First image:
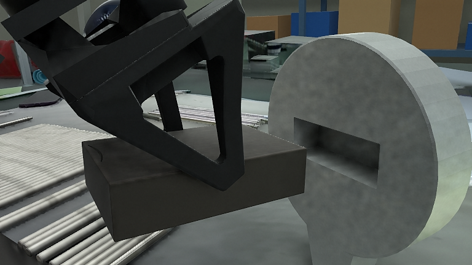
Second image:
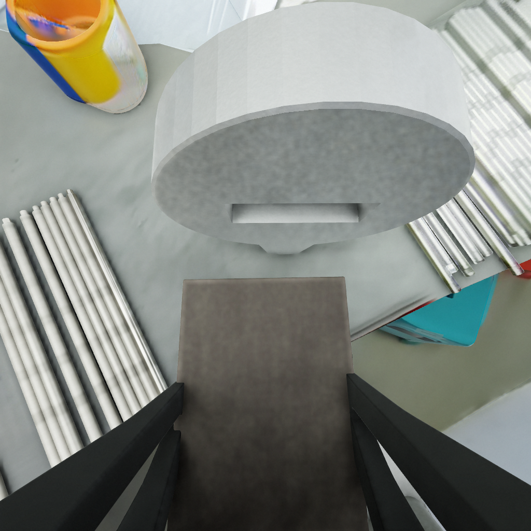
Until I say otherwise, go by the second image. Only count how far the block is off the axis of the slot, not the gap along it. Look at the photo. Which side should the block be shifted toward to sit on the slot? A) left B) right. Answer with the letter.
B
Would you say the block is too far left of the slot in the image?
Yes
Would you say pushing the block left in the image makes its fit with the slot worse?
Yes
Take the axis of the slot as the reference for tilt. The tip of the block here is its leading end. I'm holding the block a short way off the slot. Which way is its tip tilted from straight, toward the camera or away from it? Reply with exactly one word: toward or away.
away
